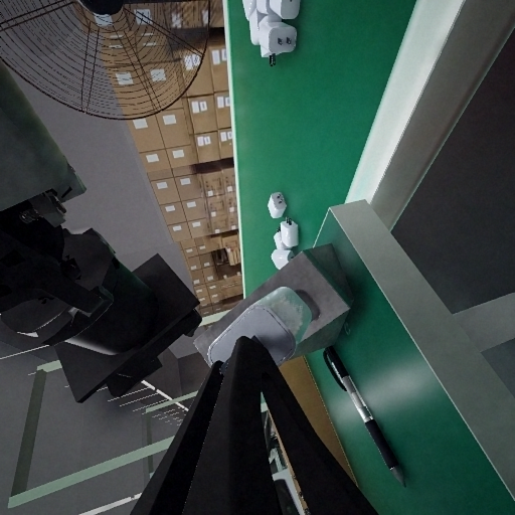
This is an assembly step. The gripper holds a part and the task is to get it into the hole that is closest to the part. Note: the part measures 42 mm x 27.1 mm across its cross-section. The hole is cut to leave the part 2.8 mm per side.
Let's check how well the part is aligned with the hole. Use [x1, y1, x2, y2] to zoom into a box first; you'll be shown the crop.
[190, 200, 370, 380]
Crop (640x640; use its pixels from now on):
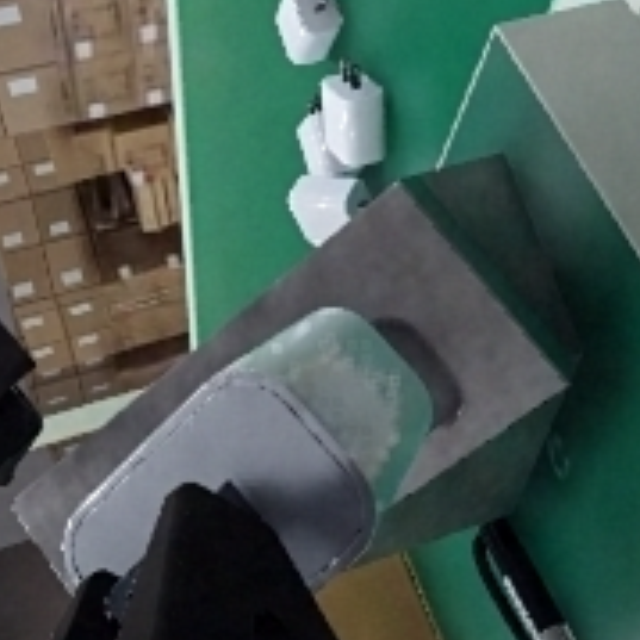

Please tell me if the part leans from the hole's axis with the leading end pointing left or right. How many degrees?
Right, 1 degree

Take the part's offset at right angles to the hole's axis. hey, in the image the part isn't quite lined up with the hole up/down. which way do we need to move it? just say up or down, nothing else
down

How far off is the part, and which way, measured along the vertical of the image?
21 mm toward the top

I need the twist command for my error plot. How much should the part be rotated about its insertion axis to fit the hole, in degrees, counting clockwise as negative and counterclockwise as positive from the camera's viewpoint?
-5°

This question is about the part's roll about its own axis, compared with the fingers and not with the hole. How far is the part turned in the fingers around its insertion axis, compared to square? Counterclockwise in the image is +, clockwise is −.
6°
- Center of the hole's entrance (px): (364, 406)
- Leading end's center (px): (306, 428)
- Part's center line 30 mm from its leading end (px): (243, 494)
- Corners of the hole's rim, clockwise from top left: (259, 406), (395, 301), (479, 406), (335, 507)
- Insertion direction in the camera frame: [0.34, -0.07, 0.94]
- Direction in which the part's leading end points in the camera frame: [0.36, -0.07, 0.93]
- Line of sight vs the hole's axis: 21 degrees

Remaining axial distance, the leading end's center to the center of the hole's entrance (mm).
Unclear at this size: about 61 to 86 mm. A closer look would settle it.
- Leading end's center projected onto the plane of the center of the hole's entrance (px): (393, 329)
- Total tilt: 1 degree
